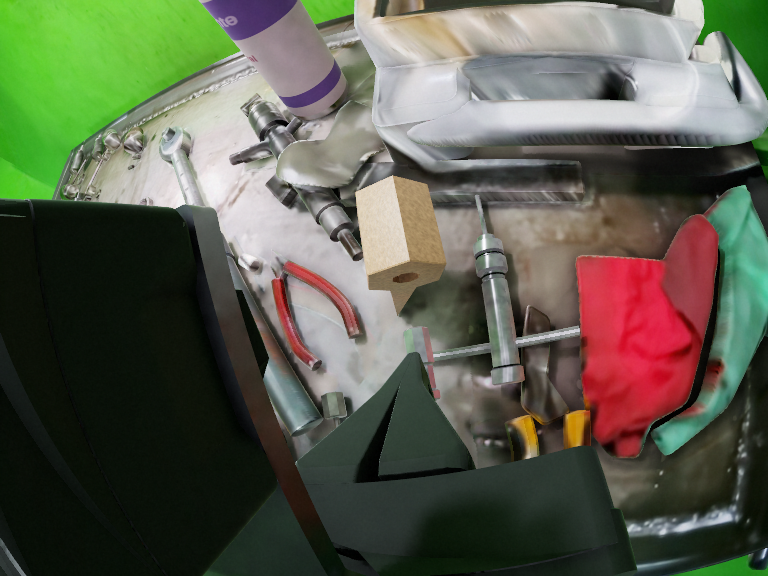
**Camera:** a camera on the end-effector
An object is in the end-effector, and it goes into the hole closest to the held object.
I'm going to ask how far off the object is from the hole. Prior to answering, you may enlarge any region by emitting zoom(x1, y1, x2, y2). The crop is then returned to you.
zoom(350, 230, 470, 350)
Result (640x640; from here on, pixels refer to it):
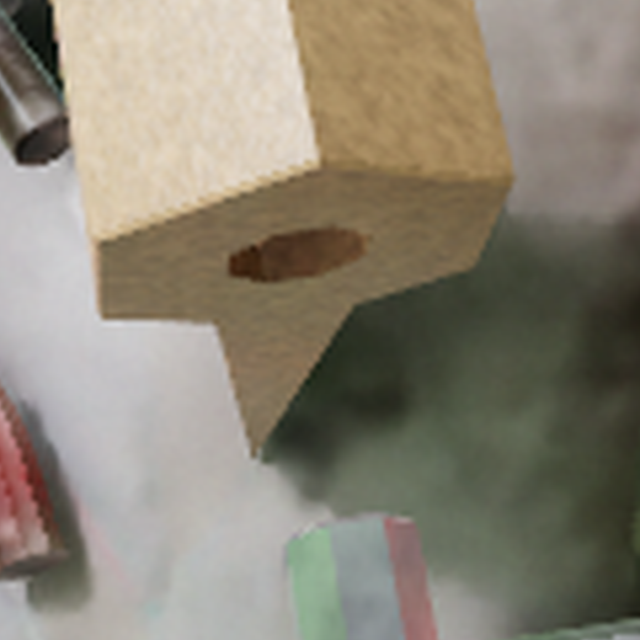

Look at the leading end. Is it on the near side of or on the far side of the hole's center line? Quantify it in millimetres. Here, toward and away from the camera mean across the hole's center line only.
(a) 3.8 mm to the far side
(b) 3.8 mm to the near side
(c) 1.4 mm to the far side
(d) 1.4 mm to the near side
a

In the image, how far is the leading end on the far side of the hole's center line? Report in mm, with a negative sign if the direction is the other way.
3.8

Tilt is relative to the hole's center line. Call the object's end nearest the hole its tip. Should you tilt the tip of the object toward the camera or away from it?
toward

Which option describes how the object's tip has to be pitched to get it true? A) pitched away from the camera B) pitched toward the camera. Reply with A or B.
B

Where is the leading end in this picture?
(347, 532)

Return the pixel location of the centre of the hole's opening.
(298, 255)

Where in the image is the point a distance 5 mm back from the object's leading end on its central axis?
(357, 587)

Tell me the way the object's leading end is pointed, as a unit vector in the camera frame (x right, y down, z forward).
[-0.14, -0.91, 0.38]

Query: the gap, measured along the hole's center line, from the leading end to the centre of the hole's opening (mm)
24.5 mm

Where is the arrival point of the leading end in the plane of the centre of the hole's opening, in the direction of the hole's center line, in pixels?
(299, 269)

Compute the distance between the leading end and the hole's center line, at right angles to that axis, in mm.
3.8 mm
